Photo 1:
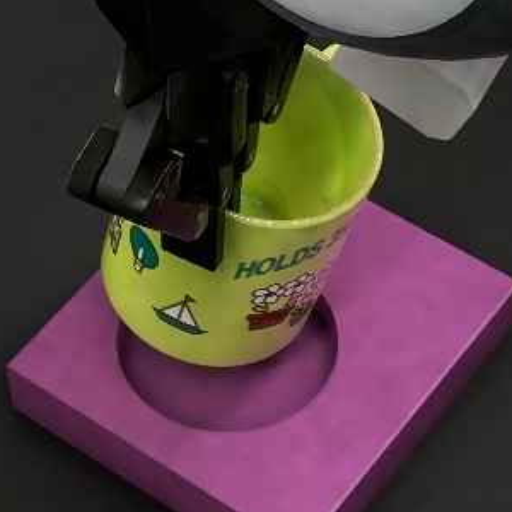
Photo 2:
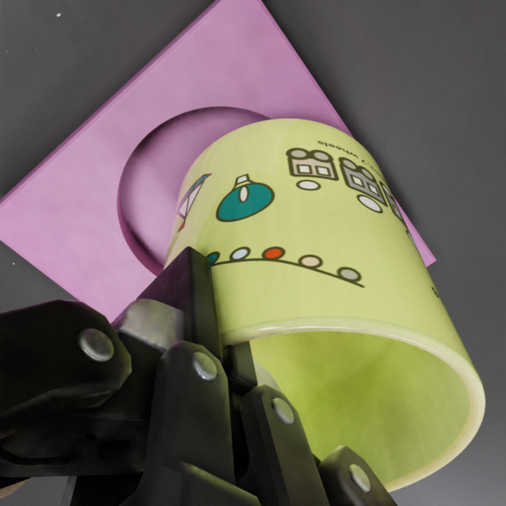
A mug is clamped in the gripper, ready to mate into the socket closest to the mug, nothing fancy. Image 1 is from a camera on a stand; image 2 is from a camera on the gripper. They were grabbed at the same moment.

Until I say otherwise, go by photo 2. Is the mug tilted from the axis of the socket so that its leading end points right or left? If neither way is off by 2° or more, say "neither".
right
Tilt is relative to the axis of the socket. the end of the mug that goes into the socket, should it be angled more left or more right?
left
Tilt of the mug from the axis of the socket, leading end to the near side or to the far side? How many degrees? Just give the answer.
near side, 9°
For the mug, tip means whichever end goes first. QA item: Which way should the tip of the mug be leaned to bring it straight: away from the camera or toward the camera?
The tip should be leaned 9° away from the camera.
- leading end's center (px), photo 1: [207, 275]
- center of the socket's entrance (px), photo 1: [227, 338]
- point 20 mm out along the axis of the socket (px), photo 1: [227, 307]
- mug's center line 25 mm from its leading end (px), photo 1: [221, 239]
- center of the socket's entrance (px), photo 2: [221, 210]
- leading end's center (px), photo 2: [281, 214]
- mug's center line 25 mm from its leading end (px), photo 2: [286, 254]
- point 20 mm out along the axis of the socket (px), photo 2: [225, 231]
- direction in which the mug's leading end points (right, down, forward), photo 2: [-0.02, -0.64, 0.77]
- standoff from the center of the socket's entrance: 0.0103 m
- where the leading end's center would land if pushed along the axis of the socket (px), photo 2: [277, 204]
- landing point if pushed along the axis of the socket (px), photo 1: [207, 291]
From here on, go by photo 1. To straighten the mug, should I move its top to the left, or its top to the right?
Top to the left
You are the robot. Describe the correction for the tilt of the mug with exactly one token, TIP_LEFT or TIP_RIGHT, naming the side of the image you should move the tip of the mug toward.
TIP_RIGHT
